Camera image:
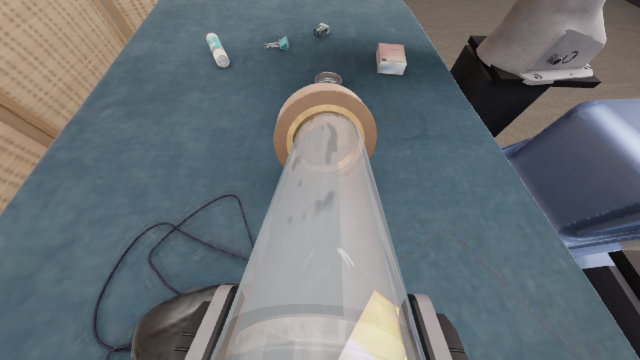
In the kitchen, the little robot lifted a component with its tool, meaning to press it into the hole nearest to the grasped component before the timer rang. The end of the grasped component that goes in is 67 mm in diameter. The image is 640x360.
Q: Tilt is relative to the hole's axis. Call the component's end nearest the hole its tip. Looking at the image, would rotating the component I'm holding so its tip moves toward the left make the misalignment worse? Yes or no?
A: No
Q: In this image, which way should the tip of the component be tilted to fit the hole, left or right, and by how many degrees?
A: Left, 7 degrees
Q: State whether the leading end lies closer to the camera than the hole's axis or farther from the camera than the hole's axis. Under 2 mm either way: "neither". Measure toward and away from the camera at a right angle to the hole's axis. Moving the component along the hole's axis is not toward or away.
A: Closer
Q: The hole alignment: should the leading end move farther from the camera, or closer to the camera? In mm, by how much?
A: Farther, 3.8 mm
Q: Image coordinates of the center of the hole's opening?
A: (325, 144)
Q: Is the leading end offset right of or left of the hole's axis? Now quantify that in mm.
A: Right, 2.4 mm
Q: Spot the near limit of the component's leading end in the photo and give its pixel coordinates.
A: (321, 113)
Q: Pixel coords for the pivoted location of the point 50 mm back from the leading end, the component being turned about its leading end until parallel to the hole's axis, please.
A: (335, 174)
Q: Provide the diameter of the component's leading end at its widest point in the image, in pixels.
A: 67 px
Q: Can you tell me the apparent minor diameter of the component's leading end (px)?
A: 61 px
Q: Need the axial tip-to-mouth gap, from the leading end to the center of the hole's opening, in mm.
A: 13.3 mm
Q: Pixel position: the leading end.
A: (328, 146)
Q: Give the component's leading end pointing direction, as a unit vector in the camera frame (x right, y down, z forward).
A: [0.05, -0.57, 0.82]
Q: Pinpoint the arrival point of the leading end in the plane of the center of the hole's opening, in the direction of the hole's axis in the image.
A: (327, 140)
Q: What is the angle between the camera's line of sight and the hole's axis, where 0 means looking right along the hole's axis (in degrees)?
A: 26°
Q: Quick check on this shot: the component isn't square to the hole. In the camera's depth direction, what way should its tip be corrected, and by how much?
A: Toward the camera, 2°
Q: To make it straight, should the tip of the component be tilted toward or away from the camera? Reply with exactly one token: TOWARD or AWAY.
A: TOWARD
